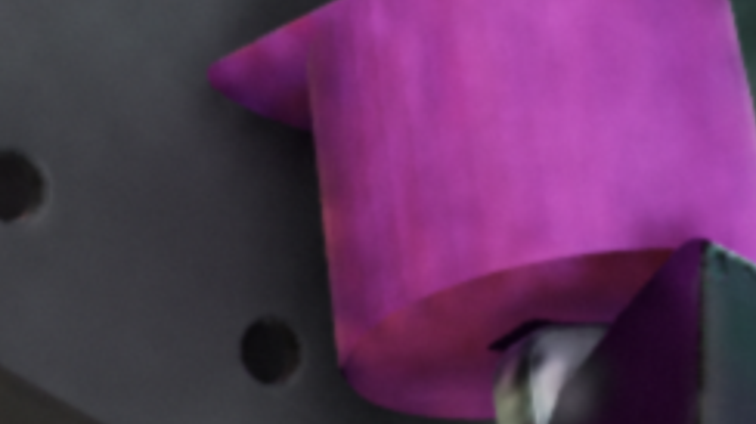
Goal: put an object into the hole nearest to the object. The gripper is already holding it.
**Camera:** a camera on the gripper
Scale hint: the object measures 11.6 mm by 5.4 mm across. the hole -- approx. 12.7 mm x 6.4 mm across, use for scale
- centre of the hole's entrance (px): (572, 341)
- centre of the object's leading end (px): (566, 329)
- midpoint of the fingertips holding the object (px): (677, 343)
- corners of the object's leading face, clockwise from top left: (491, 342), (524, 320), (640, 317), (605, 338)
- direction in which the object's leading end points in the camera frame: [-0.20, -0.92, 0.33]
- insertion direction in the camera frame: [-0.21, -0.88, 0.43]
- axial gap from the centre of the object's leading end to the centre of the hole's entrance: 1 mm
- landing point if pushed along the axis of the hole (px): (564, 315)
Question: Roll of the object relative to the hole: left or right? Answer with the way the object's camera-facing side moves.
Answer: left
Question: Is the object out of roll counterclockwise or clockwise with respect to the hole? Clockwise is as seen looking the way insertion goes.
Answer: counterclockwise
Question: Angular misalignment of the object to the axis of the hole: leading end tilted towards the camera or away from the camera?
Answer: towards
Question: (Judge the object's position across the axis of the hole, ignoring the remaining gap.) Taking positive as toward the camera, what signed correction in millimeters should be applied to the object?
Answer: -6 mm
